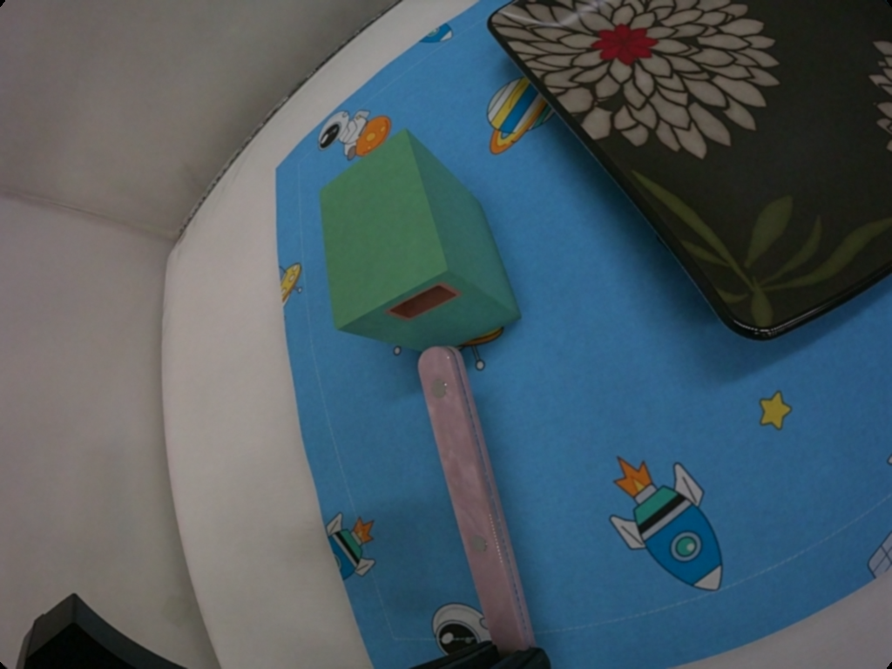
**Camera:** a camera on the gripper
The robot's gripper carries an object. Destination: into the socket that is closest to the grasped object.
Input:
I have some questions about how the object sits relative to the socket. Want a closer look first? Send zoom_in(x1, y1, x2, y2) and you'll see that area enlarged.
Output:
zoom_in(280, 250, 510, 480)
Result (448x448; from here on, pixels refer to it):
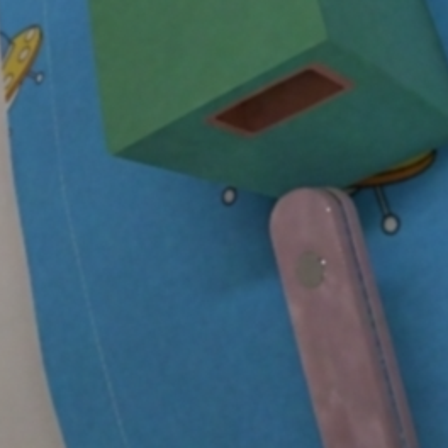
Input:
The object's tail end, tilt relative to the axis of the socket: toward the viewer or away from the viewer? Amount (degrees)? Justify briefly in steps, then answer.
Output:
If it were straight, the object would be seen about 72° from end-on
It's seen about 78° from end-on
Its tail end leans 78 - 72 = 6° away from the viewer, so its leading end points toward the viewer
Final answer: 6° away
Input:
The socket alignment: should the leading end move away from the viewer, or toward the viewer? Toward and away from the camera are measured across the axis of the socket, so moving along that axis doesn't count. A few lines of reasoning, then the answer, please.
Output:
Leading end at (304, 190), socket at (279, 102)
Gap along the axis ≈ 12.3 mm
Pushed straight in, it lands at (285, 116)
Its miss has a component of 15.0 px away from the viewer
Scale that way ≈ 2.7 px/mm
Offset = 15.0 / 2.7 = 5.6 mm
Final answer: toward
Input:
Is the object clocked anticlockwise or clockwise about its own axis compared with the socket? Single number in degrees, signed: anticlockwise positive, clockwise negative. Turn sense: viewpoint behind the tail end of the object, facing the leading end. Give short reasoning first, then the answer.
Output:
Across its leading end, its midline runs from (283, 199) to (326, 180)
Matched to the socket, that would run from (279, 199) to (330, 180)
So it's rolled about 13° anticlockwise
Final answer: 13
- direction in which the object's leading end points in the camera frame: [-0.25, -0.94, 0.23]
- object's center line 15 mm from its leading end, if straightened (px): (329, 287)
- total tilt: 6°
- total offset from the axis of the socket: 5.6 mm
